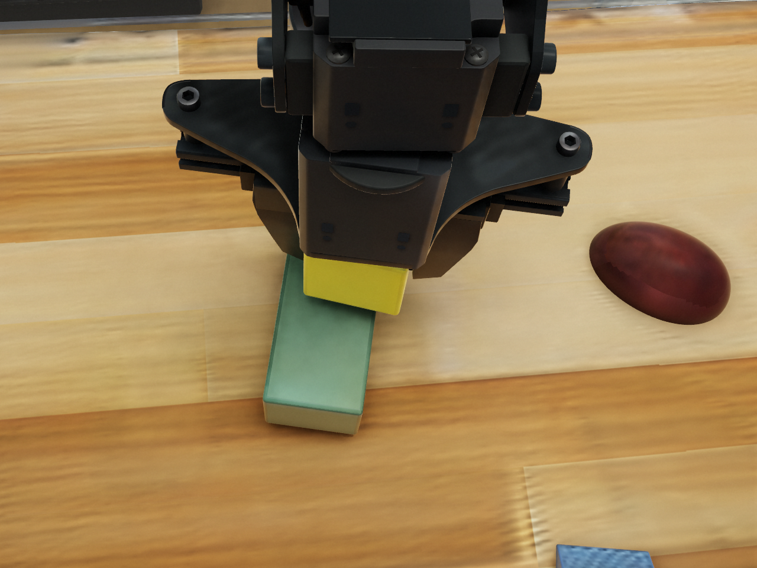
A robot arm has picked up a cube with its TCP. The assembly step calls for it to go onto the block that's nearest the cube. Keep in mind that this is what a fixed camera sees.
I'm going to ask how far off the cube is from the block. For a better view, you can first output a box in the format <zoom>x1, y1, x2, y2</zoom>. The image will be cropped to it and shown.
<zoom>140, 90, 610, 560</zoom>
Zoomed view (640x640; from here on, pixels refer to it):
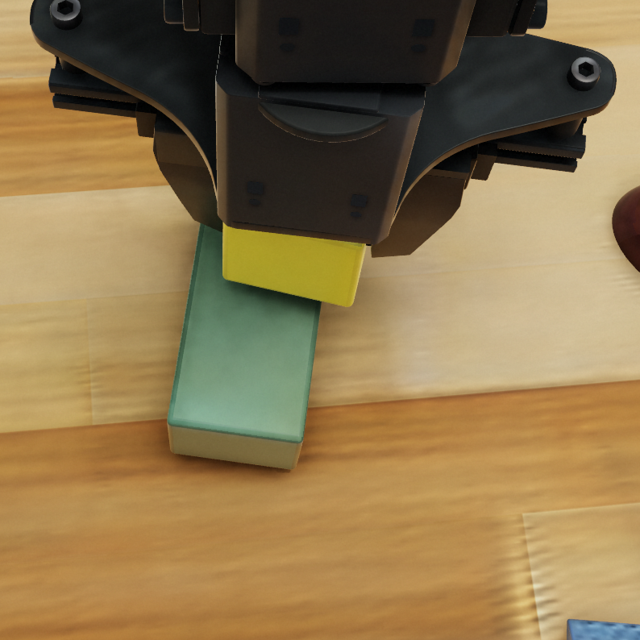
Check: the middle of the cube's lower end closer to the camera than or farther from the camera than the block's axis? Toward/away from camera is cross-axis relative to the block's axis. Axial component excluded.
farther
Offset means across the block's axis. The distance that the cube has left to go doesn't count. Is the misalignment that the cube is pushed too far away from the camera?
Yes
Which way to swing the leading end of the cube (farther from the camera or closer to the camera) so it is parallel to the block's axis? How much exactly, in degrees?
farther, 8°
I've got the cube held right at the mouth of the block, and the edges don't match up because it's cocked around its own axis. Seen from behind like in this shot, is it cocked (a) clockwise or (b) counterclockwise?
a
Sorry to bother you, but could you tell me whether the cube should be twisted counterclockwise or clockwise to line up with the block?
Counterclockwise
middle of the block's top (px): (254, 300)
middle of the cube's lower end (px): (301, 237)
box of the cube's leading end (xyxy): [220, 168, 378, 310]
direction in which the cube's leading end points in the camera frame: [-0.07, 0.47, 0.88]
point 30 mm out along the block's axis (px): (257, 252)
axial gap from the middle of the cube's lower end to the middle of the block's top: 4.3 mm
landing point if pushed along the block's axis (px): (300, 244)
